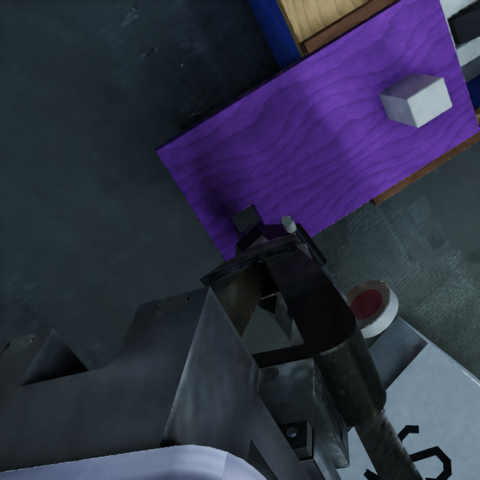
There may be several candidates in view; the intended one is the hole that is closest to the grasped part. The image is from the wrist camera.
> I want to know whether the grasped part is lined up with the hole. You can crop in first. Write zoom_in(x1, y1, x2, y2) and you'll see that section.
zoom_in(210, 180, 320, 290)
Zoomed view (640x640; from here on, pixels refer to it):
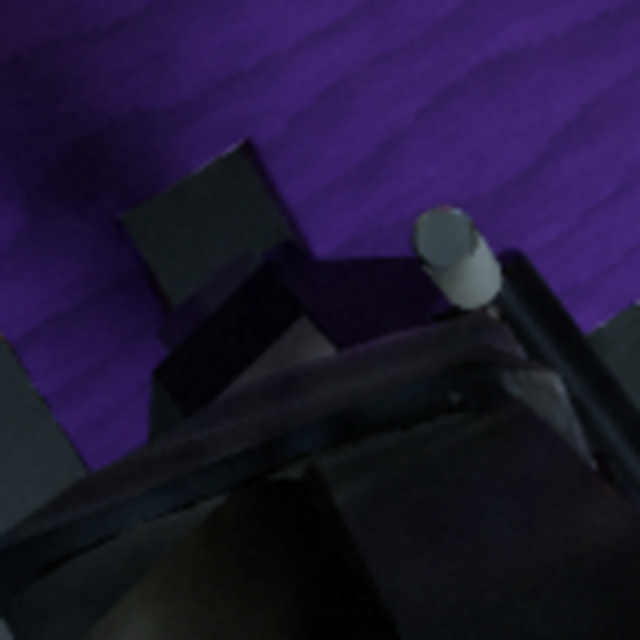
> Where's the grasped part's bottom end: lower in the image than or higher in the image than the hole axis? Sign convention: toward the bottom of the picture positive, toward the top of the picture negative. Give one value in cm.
0.54
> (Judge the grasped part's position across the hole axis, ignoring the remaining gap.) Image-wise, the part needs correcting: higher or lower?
Higher
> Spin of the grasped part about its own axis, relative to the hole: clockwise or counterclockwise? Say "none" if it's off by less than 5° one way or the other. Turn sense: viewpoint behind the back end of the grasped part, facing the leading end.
Counterclockwise
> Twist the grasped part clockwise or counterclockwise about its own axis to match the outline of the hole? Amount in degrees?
Clockwise, 13°
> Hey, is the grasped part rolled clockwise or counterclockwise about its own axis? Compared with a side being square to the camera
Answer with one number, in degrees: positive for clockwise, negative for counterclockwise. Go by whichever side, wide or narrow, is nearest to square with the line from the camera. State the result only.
-5
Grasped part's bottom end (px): [228, 314]
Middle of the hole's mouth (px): [219, 241]
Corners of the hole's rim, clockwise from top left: [119, 221], [249, 140], [316, 260], [189, 339]
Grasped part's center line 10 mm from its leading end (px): [266, 360]
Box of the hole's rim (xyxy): [119, 140, 316, 339]
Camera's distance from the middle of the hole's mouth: 24.2 cm
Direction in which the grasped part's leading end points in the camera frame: [-0.27, -0.35, 0.90]
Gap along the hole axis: 0.19 cm
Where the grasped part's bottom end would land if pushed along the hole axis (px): [221, 306]
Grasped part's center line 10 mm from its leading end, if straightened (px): [265, 360]
